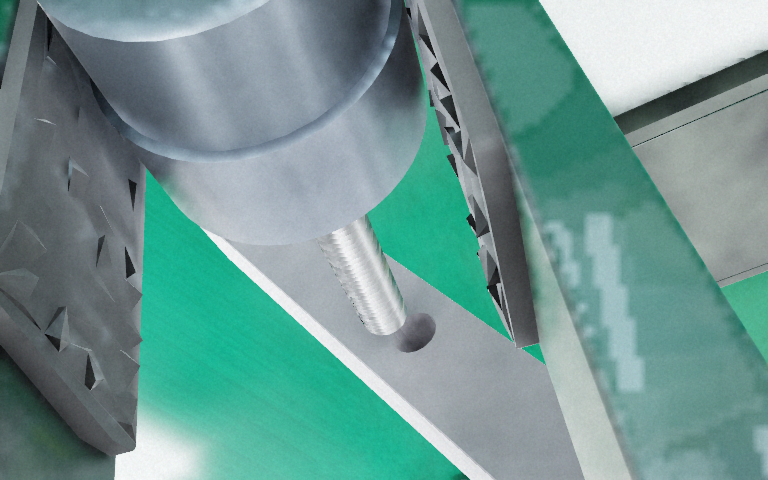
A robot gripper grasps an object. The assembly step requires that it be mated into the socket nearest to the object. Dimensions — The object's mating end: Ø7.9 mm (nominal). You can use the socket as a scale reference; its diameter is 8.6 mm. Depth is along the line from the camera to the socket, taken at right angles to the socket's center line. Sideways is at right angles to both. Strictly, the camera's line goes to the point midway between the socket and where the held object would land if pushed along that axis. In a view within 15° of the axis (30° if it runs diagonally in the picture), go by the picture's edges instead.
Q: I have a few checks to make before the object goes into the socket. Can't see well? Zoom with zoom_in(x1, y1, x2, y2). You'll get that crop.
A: zoom_in(230, 160, 530, 460)
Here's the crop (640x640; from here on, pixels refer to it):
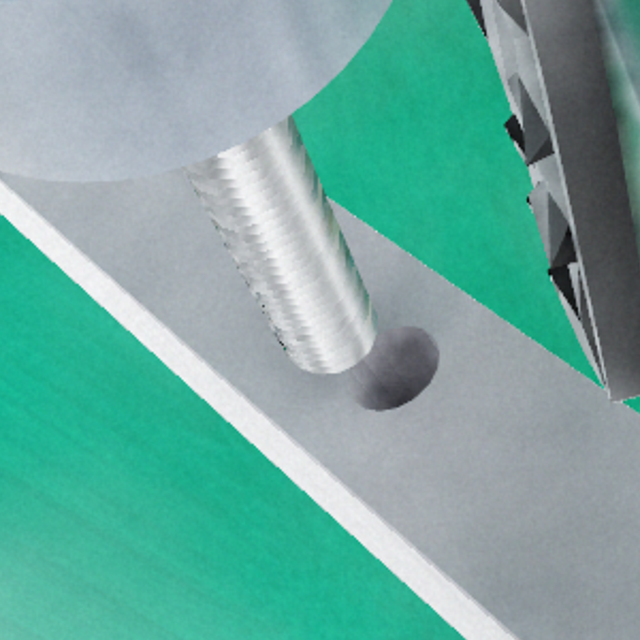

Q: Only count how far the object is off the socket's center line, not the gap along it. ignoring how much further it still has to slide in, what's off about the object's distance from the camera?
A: it's too close

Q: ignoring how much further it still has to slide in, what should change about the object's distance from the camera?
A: make it farther

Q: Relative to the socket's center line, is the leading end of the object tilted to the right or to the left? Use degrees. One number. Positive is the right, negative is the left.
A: -5

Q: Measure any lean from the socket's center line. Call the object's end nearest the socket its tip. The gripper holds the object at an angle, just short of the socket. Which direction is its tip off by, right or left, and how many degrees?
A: Left, 5 degrees

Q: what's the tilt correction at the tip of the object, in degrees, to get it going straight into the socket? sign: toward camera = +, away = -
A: +22°

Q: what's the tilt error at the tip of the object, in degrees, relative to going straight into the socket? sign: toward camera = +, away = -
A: -22°

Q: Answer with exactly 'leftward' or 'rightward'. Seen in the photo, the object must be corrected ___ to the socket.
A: rightward

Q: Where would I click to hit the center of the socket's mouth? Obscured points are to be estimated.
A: (393, 367)

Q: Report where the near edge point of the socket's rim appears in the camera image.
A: (416, 397)

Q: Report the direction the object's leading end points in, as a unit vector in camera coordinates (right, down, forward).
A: [0.18, 0.44, 0.88]

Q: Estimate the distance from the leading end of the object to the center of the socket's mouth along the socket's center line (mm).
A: 11.5

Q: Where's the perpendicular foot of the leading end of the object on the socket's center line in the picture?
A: (333, 288)

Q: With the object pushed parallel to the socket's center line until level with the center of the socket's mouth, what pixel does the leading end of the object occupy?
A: (389, 405)
